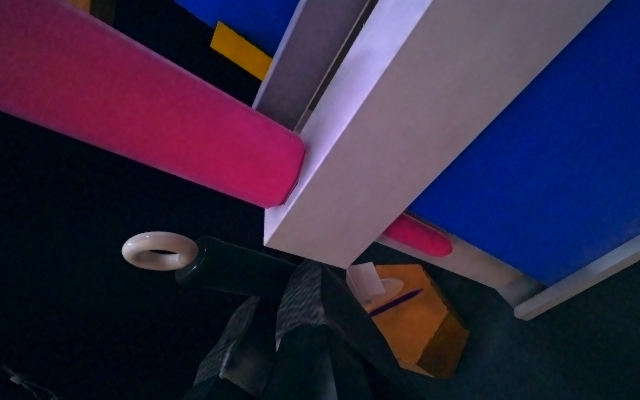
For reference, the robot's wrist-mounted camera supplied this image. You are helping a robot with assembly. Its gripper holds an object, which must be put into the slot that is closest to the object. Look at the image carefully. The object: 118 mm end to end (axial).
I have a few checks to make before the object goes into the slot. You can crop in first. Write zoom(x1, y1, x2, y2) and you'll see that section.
zoom(170, 30, 540, 400)
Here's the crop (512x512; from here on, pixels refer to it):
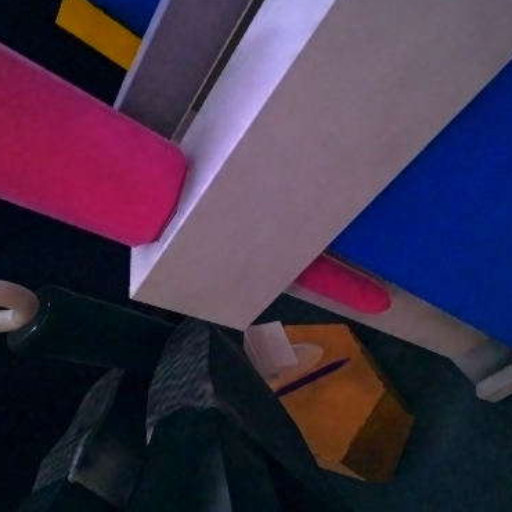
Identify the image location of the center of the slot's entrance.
(307, 379)
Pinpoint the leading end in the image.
(290, 379)
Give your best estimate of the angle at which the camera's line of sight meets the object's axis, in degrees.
22°
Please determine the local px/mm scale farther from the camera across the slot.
2.2
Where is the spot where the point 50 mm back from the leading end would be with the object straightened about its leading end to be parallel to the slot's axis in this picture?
(216, 317)
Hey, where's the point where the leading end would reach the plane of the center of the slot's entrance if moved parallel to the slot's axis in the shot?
(306, 392)
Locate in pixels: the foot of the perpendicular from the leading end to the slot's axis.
(291, 366)
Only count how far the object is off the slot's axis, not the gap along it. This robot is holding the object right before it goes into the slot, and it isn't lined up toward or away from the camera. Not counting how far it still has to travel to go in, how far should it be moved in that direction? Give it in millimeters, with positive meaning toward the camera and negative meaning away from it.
-3.1 mm
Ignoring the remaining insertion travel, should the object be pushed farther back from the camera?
Yes.
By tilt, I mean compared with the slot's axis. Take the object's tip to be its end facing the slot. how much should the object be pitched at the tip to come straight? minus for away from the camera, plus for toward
+15°
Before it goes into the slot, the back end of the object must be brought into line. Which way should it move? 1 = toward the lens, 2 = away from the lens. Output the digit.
2
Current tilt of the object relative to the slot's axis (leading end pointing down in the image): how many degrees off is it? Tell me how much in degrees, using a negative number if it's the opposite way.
-9
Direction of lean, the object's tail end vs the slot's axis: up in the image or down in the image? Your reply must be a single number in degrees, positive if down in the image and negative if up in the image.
9
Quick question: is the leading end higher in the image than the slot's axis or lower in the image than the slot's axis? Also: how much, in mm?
Lower, 4.2 mm
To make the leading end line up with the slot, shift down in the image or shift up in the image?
Up
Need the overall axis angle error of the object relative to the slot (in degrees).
18°
